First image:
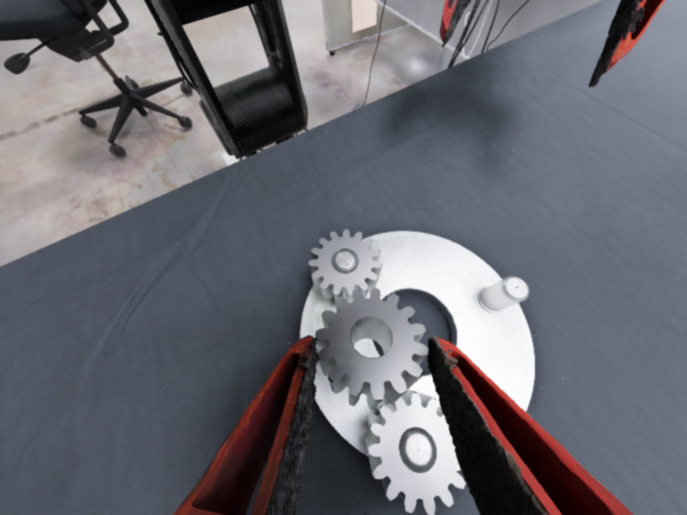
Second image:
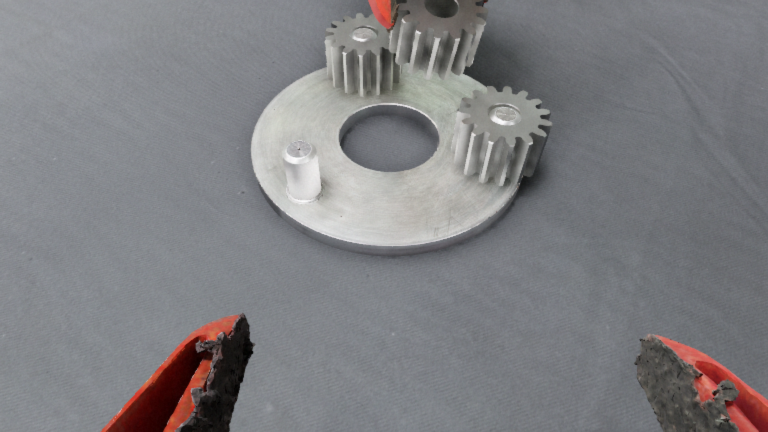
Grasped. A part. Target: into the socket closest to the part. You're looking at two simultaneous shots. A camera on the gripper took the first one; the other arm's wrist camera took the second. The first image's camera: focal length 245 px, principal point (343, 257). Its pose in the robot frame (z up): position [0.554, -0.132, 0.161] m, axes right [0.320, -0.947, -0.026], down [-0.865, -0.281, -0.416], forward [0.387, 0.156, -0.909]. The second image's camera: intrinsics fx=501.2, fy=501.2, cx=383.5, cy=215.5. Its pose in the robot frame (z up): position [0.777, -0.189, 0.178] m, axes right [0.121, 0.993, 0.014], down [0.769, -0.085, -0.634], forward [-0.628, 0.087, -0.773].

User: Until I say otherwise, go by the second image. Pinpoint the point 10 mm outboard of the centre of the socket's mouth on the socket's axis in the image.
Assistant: (389, 119)

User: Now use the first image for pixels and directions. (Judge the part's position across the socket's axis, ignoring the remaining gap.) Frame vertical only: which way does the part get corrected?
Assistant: Toward the top

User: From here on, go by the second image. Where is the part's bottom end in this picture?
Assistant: (431, 48)

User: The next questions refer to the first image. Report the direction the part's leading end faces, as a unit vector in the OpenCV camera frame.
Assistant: [0.02, 0.60, 0.80]

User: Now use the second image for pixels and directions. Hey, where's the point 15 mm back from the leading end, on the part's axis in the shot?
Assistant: (437, 23)

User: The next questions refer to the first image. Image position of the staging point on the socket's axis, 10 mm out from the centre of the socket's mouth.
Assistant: (417, 326)

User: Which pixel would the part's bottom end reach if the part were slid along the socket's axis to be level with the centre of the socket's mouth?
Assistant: (363, 358)

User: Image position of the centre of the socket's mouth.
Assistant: (413, 329)

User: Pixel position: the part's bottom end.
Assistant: (367, 355)

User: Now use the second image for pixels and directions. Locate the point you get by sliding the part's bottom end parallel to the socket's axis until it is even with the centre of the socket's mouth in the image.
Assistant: (426, 101)

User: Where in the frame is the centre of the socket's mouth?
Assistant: (388, 135)

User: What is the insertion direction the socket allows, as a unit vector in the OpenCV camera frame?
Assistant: [-0.01, 0.63, 0.77]

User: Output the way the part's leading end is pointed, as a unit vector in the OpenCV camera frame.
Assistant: [-0.10, 0.46, 0.88]

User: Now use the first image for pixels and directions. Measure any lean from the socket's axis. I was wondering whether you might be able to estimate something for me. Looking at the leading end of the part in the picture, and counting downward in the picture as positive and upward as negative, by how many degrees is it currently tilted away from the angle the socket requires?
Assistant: +13°

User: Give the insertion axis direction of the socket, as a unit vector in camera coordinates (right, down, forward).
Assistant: [0.03, 0.42, 0.91]

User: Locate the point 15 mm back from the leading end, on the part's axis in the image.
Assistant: (369, 345)

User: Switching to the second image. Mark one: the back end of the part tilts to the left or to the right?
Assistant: right

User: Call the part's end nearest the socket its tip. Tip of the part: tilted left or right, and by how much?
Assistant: Left by 6°

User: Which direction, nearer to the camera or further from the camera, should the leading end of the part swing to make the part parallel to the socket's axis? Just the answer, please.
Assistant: nearer

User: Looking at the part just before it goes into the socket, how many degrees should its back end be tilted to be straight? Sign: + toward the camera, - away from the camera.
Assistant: -11°
